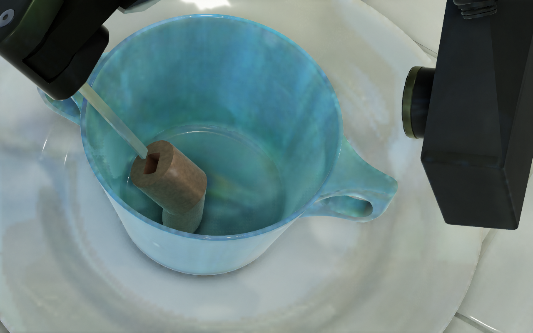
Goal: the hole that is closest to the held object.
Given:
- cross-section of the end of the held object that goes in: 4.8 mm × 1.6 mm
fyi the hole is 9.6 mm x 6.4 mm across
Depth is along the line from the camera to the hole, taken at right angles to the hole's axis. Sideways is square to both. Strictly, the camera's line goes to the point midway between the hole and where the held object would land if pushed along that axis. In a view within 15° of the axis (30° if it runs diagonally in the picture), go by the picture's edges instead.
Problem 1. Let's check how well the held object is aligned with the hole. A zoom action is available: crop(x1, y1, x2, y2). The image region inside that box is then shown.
crop(90, 100, 190, 200)
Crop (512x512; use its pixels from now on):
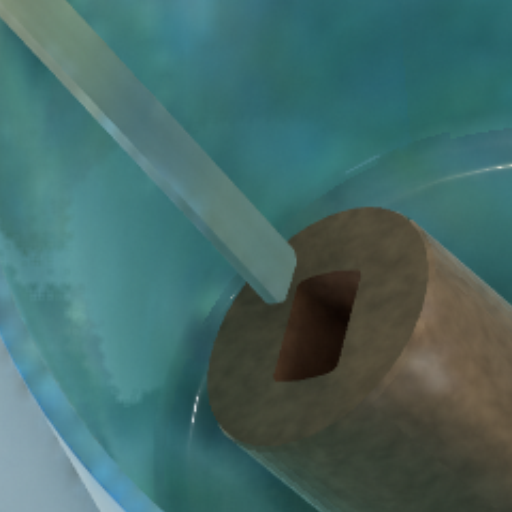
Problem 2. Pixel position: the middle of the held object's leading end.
[284, 280]
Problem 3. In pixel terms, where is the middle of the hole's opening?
[317, 325]
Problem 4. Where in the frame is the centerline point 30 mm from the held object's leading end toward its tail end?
[73, 57]
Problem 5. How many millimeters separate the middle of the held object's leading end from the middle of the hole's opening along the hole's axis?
6 mm
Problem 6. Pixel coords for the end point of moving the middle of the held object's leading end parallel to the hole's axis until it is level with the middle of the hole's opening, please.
[335, 323]
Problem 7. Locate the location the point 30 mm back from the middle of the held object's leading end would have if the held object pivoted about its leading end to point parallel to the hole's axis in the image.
[23, 61]
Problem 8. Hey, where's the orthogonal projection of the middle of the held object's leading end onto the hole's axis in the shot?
[265, 282]
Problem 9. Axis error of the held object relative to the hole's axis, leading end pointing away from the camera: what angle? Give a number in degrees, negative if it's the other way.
8
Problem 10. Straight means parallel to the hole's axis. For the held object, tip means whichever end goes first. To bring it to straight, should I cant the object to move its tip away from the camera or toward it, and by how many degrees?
Tip toward the camera, 8°
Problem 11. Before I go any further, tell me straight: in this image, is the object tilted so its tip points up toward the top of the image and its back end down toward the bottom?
No
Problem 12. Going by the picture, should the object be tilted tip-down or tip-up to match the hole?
tip-up
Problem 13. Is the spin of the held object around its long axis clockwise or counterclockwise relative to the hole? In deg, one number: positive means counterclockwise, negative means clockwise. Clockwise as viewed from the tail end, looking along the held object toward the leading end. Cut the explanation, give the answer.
-3
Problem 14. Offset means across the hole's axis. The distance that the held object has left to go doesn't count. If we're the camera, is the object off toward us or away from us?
toward us
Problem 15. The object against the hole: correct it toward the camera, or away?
away
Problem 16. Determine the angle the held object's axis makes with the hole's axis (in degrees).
9°
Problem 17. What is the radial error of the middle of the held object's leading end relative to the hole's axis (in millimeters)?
2 mm
